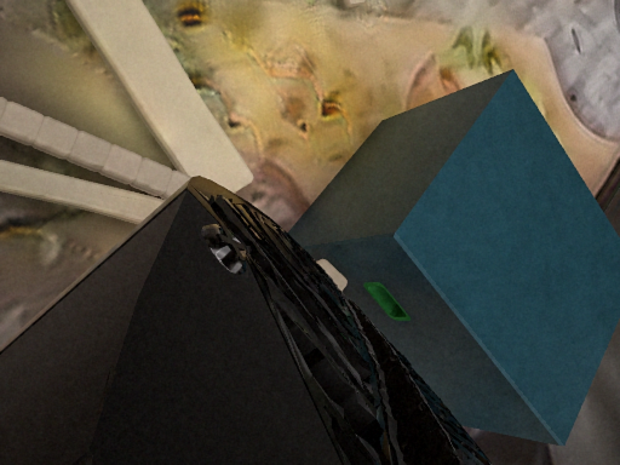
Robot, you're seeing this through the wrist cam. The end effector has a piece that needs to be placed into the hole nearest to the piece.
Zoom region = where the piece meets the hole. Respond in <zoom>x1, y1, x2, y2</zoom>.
<zoom>240, 110, 480, 350</zoom>
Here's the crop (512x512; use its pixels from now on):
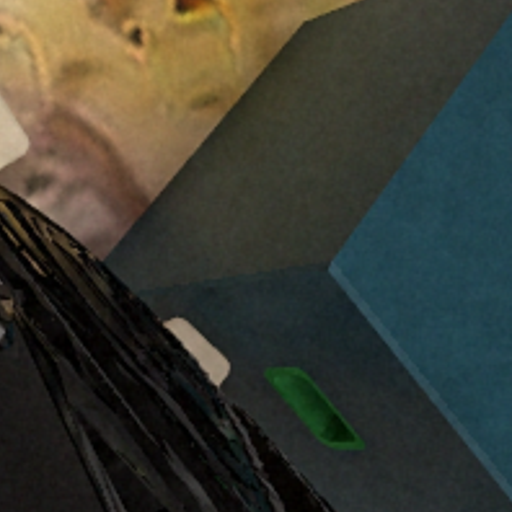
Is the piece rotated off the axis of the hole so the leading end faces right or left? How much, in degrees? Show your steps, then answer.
Leading end at x=199, y=341
10 mm back along its center line: x=127, y=432
If it were straight, that would be at x=131, y=432
The difference has a component of 3.0 px left
At about 12.62 px/mm, that's 3.0 / 12.62 = 0.2 mm
Its back end leans asin(0.2 / 10) = 1° that way, so its leading end points right
Answer: Right, 1 deg
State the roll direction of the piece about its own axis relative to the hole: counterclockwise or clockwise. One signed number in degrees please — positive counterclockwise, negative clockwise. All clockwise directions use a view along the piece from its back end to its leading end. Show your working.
Across its leading end, its midline runs from x=172, y=315 to x=227, y=368
Matched to the hole, that would run from x=175, y=314 to x=223, y=368
So it's rolled about 11° counterclockwise
Answer: 11
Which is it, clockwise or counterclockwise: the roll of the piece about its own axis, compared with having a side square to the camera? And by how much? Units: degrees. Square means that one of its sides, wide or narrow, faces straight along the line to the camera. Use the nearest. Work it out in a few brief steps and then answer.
Across its leading end, its midline runs from x=172, y=315 to x=227, y=368
Square to the camera, that would run from x=169, y=317 to x=230, y=366
So it's rolled about 14° clockwise
Answer: Clockwise, 14 deg
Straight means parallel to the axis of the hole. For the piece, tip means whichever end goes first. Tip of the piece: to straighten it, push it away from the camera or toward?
Away
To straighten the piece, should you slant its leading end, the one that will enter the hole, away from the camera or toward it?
away
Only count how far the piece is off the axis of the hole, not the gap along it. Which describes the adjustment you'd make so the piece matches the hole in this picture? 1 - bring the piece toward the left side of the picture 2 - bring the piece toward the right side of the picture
2
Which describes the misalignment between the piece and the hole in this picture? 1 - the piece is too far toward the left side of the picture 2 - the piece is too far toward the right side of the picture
1
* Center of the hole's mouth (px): x=313, y=409
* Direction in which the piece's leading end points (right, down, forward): [0.59, -0.70, 0.41]
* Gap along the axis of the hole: 1.2 mm
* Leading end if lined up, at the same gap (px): x=306, y=419
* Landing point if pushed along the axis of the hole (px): x=207, y=331
